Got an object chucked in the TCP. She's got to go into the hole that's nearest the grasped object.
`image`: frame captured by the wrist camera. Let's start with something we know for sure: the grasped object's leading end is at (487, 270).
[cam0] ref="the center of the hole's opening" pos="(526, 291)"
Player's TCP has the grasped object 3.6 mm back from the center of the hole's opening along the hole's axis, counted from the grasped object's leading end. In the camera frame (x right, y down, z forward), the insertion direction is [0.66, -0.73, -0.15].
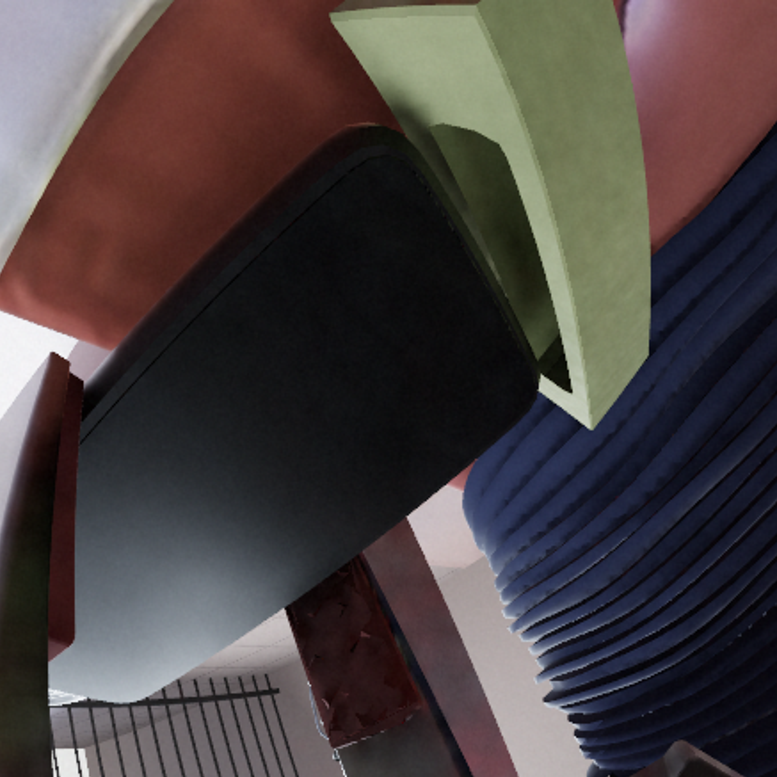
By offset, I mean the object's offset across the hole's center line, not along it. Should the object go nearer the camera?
No
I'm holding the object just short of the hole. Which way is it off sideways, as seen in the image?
Left.
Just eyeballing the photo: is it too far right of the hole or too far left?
It's too far left.
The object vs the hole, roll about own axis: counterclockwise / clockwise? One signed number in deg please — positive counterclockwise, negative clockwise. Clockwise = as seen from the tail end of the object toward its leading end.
9.1
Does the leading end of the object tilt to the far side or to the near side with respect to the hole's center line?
Near side
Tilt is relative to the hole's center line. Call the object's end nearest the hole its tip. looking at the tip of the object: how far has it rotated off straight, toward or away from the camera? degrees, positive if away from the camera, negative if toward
-5.3°
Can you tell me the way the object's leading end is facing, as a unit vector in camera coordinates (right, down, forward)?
[0.72, -0.65, -0.26]
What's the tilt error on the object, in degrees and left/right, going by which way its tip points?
6.6° right
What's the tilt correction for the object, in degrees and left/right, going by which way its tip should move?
6.6° left
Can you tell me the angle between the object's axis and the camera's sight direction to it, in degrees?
74.8°
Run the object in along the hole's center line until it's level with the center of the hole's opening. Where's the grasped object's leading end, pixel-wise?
(499, 255)
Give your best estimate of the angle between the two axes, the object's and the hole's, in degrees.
8.5°
